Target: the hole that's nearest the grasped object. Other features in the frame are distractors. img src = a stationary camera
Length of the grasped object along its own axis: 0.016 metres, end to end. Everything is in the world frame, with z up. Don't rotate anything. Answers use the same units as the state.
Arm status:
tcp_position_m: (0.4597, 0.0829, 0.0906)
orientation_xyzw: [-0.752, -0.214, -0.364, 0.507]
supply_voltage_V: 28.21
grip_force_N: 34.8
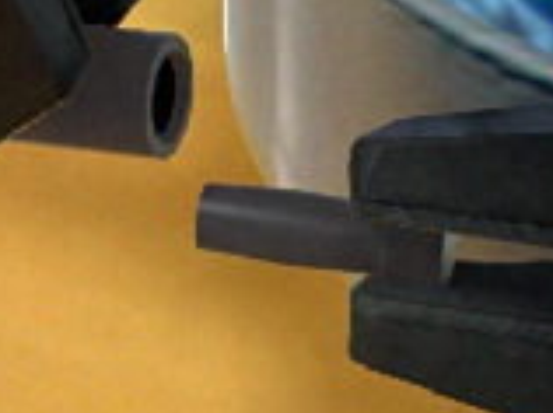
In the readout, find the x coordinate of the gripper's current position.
0.4597
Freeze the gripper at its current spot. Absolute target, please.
(0.4597, 0.0829, 0.0906)
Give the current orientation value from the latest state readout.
[-0.752, -0.214, -0.364, 0.507]
